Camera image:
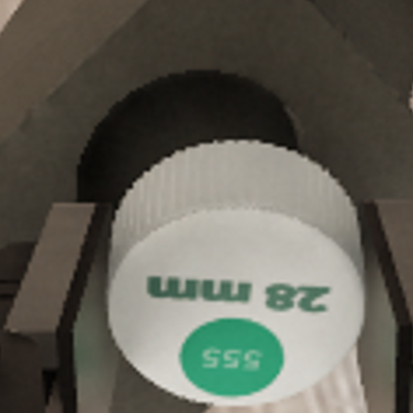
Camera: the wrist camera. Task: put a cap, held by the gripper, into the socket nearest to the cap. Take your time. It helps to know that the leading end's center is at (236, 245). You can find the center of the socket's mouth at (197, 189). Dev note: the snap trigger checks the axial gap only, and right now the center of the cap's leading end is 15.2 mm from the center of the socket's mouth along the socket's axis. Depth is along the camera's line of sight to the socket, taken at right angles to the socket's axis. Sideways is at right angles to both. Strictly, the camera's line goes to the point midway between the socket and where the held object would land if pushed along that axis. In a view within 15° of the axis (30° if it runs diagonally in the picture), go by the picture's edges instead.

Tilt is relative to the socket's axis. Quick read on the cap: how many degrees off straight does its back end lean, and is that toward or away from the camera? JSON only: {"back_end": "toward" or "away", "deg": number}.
{"back_end": "away", "deg": 7}
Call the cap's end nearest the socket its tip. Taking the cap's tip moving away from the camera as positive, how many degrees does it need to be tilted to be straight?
7°
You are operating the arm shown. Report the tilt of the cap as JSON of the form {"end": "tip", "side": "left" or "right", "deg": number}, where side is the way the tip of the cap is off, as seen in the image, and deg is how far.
{"end": "tip", "side": "right", "deg": 18}
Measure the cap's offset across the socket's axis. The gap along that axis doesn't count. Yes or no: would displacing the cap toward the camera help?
Yes
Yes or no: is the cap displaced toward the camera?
No
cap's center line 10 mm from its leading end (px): (236, 295)
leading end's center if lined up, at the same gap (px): (221, 229)
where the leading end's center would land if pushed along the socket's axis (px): (210, 204)
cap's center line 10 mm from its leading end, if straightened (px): (255, 276)
